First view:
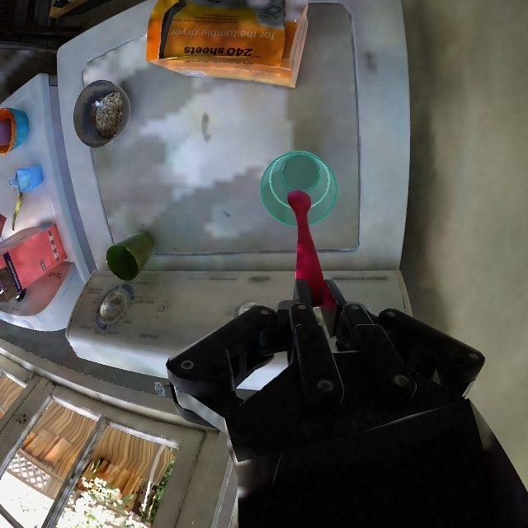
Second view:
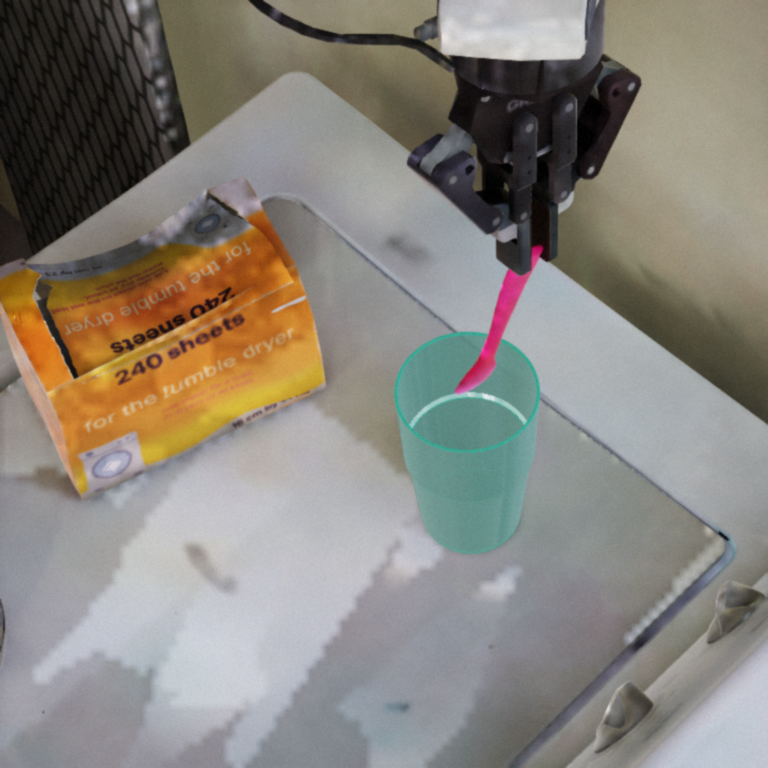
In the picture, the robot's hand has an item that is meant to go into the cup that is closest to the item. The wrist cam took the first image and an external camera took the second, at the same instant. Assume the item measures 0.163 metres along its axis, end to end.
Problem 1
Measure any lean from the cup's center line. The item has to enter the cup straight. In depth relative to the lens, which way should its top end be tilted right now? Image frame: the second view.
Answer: Away from the lens
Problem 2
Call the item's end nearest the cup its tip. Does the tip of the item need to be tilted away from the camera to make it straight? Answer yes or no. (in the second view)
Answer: no
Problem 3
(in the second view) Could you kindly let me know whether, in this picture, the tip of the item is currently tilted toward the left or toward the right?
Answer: The tip is tilted toward the left.
